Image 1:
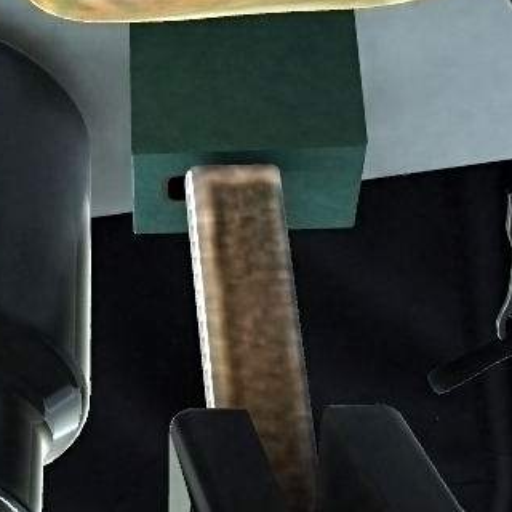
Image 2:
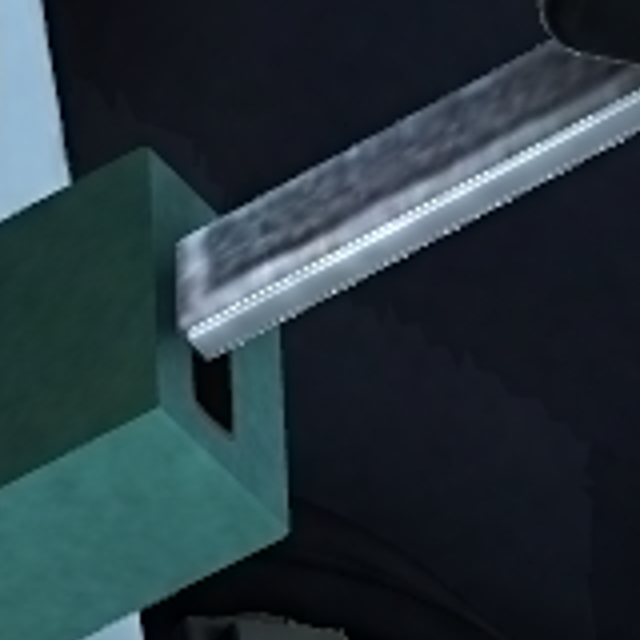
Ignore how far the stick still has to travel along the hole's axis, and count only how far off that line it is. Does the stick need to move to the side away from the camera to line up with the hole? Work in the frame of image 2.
Yes
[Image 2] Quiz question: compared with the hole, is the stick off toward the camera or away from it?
Toward it
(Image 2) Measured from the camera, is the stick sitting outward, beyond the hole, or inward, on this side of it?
Inward
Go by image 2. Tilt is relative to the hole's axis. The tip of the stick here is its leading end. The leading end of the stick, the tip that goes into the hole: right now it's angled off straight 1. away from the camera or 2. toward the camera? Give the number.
2
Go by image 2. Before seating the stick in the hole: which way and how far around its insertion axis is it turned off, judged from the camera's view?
clockwise 4°
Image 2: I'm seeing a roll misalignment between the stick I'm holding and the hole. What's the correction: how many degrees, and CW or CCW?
4° CCW
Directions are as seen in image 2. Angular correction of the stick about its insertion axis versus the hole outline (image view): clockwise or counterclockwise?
counterclockwise
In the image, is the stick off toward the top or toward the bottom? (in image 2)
Top
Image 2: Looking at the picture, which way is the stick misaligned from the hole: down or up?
Up
